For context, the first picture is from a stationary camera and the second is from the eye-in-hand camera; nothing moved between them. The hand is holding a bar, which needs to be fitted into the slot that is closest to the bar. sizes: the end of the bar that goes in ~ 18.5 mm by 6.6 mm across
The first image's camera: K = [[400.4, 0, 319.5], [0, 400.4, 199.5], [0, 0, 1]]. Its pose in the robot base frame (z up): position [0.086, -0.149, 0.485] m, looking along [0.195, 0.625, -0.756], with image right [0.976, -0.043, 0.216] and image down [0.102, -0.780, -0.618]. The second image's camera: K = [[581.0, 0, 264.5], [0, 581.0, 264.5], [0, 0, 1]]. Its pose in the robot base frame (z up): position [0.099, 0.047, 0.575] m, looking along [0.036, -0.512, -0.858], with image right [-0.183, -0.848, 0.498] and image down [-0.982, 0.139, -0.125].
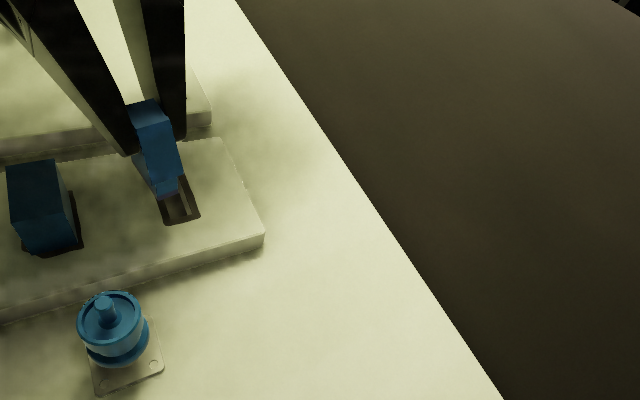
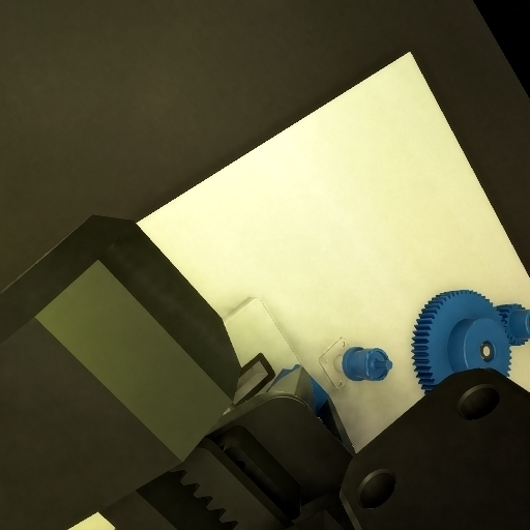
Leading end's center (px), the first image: (154, 177)
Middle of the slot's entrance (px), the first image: (174, 195)
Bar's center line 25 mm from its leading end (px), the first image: (145, 115)
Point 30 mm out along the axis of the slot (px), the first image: (167, 130)
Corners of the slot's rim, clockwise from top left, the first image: (155, 177), (177, 173), (193, 213), (170, 219)
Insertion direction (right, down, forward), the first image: [-0.22, 0.62, 0.76]
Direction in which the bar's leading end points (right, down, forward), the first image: [-0.21, 0.62, 0.76]
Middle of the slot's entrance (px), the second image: (247, 382)
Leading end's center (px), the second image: (274, 393)
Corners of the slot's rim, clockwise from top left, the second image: (224, 390), (259, 359), (269, 374), (235, 405)
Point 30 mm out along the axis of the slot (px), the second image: (288, 386)
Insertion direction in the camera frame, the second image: [-0.50, 0.12, 0.86]
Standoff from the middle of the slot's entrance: 13.0 mm
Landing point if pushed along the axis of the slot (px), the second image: (257, 391)
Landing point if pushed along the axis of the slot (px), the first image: (158, 202)
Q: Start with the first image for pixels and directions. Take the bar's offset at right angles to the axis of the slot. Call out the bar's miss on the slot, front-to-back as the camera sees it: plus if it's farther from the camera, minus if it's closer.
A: -2.4 mm
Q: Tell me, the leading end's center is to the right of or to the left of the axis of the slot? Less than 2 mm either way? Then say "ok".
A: Left
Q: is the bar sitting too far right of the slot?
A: no
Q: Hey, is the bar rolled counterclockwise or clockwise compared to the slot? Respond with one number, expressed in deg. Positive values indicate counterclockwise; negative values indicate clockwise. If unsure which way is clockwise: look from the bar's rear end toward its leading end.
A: 12
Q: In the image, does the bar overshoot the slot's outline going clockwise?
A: No.
